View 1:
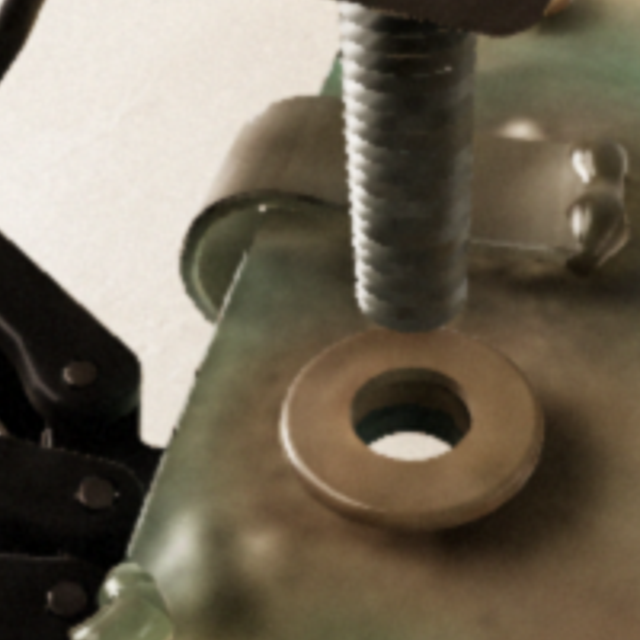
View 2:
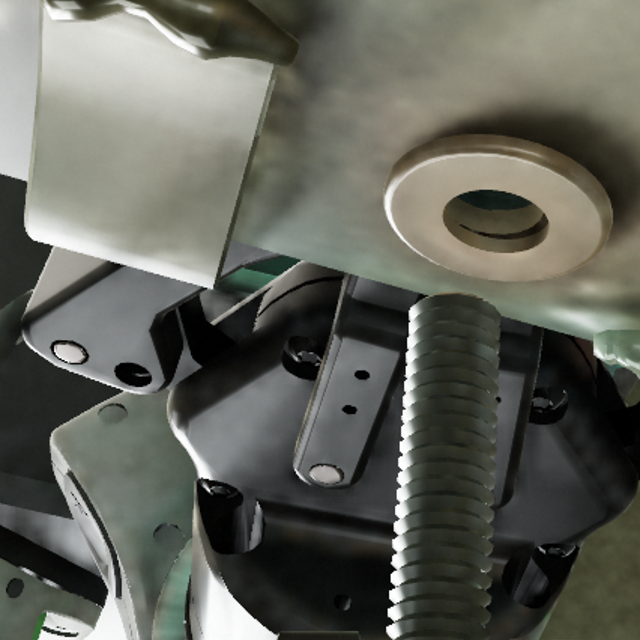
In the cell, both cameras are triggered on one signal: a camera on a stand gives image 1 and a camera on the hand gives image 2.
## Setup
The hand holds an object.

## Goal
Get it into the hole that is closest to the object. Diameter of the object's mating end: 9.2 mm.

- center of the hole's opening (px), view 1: (411, 412)
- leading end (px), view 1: (412, 298)
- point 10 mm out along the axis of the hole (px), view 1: (411, 332)
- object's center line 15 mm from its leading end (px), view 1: (410, 161)
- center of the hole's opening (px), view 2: (496, 222)
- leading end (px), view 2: (455, 310)
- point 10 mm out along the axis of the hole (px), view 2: (483, 303)
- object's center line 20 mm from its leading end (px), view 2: (445, 500)
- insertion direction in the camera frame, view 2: [0.11, -0.87, 0.48]
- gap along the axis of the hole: 11 mm
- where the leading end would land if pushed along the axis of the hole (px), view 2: (471, 216)
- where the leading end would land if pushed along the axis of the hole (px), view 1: (412, 390)
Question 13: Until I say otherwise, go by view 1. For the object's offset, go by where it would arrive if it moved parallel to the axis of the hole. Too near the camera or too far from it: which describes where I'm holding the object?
Too far from it.
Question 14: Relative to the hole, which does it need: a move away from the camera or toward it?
toward
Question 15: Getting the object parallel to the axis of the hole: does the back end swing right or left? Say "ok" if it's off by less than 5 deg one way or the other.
ok
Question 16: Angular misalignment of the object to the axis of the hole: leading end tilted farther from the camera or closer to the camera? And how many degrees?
6 deg farther
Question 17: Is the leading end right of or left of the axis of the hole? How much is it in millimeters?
0 mm
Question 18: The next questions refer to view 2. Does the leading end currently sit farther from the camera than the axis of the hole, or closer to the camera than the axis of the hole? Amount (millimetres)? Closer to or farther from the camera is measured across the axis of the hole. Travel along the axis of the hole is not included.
0 mm
